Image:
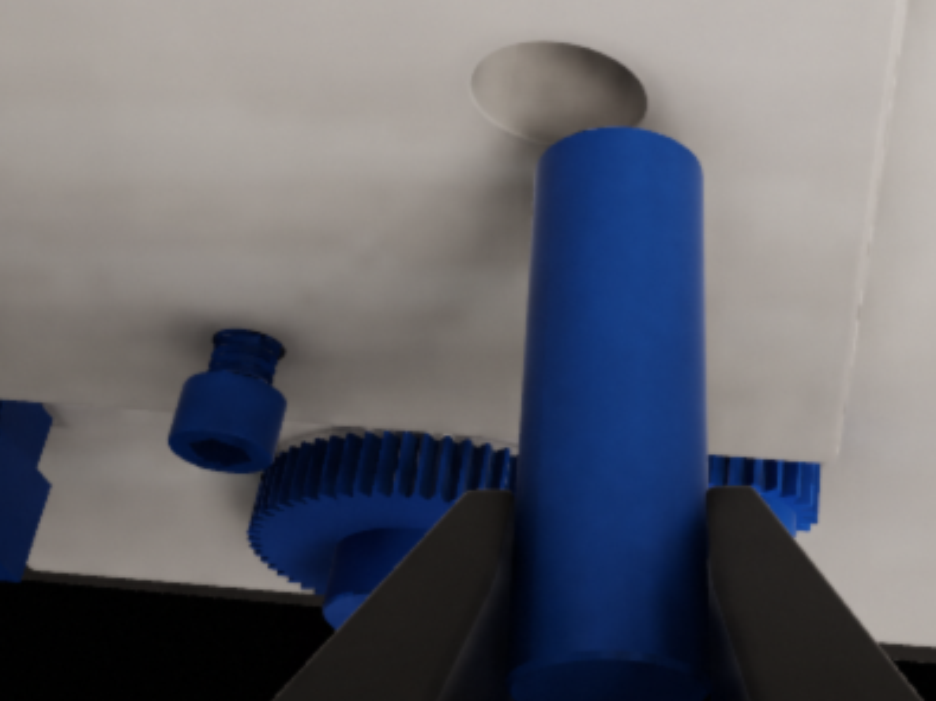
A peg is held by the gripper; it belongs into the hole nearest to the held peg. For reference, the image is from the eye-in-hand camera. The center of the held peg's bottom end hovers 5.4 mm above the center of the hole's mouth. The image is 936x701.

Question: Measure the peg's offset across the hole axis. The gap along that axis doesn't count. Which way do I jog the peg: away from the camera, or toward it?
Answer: toward

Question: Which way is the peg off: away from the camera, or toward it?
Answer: away

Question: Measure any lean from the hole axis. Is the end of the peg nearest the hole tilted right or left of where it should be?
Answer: left

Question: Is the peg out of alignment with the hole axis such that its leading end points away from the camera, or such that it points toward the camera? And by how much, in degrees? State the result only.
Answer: away, 3°

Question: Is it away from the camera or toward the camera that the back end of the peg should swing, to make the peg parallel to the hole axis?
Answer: away
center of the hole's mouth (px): (558, 96)
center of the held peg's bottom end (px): (619, 173)
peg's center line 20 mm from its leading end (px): (615, 357)
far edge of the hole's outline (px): (552, 145)
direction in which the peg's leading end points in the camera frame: [0.00, -0.79, 0.61]
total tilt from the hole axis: 6°
